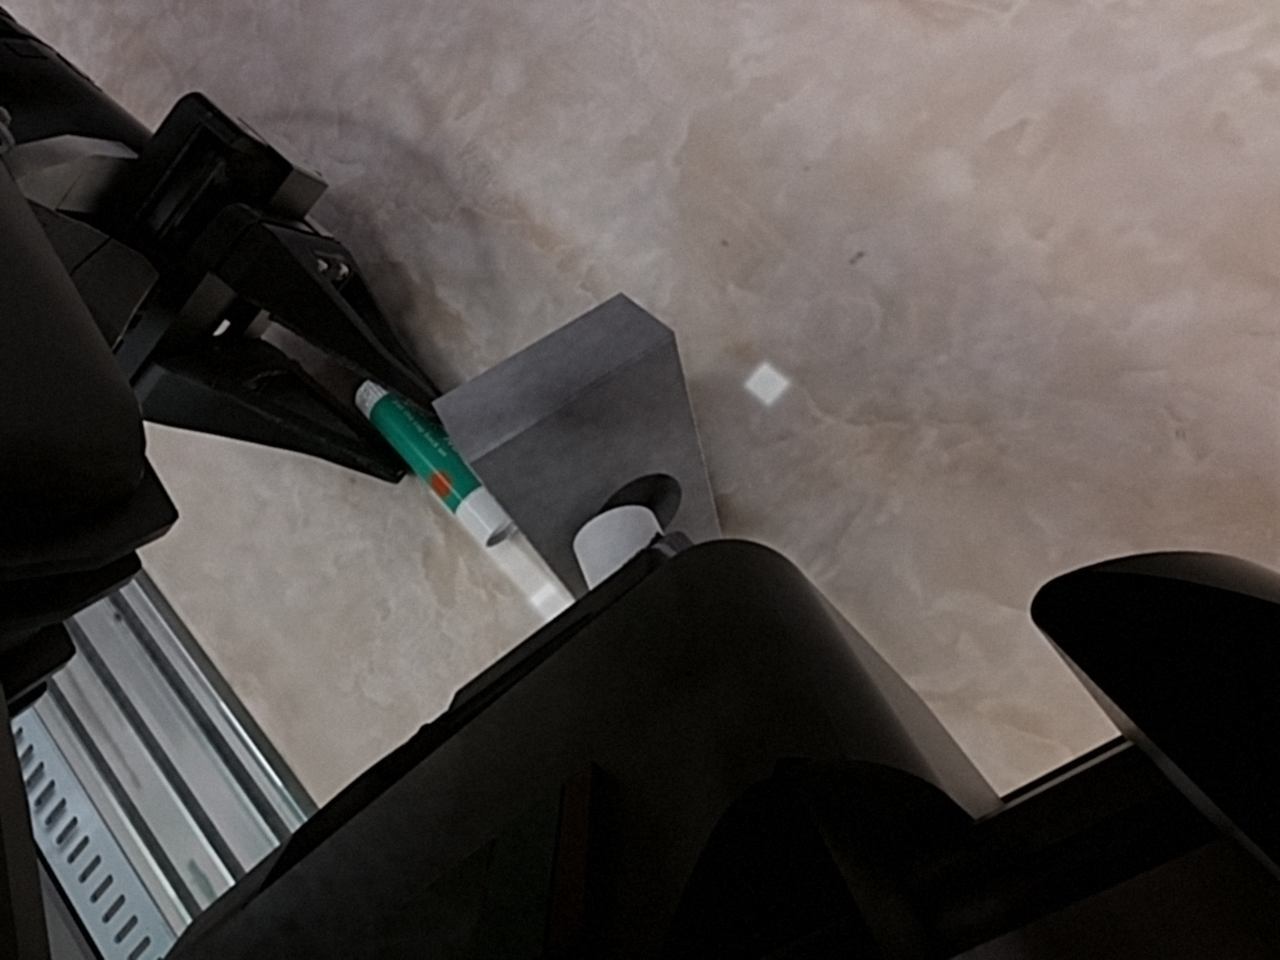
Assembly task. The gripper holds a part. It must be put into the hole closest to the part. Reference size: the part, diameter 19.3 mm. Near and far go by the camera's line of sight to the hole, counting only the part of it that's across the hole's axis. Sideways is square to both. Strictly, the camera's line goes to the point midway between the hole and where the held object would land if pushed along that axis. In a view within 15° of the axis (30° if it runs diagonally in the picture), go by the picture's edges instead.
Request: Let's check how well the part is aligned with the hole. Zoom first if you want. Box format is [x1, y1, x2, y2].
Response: [480, 400, 760, 680]
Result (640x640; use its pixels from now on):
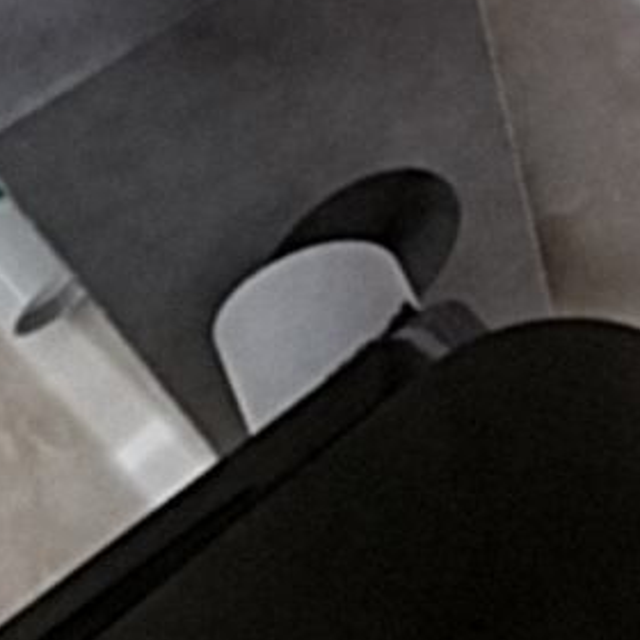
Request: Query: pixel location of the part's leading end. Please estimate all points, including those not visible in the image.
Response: (308, 306)
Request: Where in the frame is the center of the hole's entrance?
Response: (362, 264)
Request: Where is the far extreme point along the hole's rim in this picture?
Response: (399, 316)
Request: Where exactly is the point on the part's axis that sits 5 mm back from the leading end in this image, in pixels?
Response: (327, 347)
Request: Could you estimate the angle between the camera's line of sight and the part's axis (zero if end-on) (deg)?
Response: 59 deg
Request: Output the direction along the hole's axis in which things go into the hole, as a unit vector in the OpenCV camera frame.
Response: [-0.52, -0.59, 0.62]
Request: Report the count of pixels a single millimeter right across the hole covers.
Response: 9.5
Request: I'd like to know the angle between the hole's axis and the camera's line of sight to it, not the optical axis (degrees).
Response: 55 deg
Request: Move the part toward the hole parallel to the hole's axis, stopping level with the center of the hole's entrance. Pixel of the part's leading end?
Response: (286, 276)
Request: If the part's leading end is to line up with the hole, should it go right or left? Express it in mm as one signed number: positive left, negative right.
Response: -6.9
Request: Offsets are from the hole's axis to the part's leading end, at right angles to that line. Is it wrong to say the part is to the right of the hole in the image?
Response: Yes
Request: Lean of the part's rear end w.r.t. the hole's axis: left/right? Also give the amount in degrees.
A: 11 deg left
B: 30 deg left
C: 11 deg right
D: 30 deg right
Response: A
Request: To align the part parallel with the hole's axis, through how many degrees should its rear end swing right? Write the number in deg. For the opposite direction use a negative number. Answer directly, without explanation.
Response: 11
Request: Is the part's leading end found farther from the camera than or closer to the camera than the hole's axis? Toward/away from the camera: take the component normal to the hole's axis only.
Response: Closer
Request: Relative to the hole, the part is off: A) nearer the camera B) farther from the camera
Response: A
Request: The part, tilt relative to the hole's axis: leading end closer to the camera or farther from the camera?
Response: Closer
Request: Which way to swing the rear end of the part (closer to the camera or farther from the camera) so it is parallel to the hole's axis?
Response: Closer
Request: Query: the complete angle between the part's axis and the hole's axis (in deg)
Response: 11 deg
